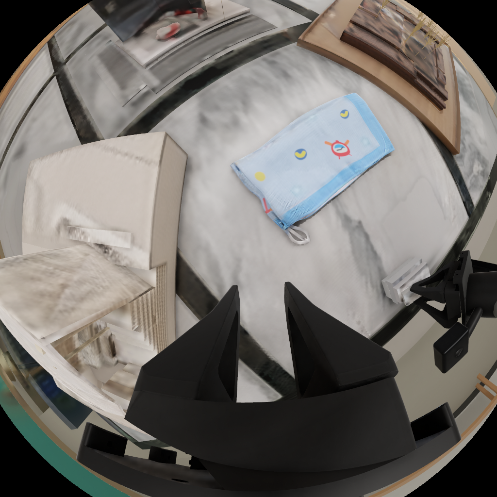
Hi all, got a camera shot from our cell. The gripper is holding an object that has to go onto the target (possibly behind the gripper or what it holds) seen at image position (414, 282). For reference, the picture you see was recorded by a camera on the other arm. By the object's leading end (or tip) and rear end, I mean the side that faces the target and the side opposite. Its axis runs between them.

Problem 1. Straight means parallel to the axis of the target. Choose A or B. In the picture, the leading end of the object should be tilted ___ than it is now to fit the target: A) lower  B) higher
A
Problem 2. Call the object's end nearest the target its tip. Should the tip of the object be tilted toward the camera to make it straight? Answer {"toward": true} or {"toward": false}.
{"toward": true}
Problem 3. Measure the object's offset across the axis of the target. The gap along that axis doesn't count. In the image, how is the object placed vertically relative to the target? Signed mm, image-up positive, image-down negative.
-14 mm
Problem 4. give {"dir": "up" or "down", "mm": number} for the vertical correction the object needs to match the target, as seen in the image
{"dir": "up", "mm": 14}
